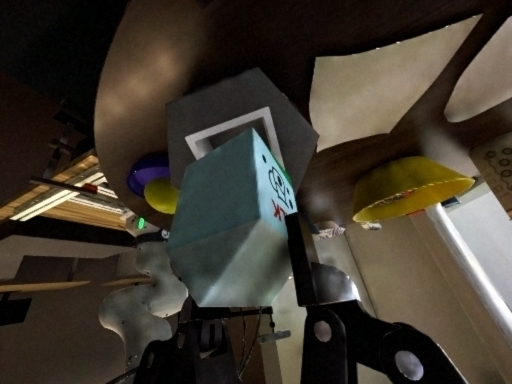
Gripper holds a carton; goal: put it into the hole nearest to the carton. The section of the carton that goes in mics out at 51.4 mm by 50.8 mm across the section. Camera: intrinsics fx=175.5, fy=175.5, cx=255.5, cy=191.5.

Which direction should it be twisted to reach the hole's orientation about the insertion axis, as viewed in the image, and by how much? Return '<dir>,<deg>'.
clockwise,14.9
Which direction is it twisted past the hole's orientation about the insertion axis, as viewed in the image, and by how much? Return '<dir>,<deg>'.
counterclockwise,14.9
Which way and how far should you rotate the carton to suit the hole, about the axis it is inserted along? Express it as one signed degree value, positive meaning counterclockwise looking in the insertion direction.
-14.9°
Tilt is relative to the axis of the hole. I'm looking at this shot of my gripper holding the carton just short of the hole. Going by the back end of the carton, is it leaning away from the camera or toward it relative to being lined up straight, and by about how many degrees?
Away from the camera, 20.1°
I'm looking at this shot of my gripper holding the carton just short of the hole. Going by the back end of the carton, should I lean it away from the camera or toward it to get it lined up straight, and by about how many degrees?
Toward the camera, 20.1°
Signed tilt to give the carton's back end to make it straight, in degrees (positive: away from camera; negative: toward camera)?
-20.1°
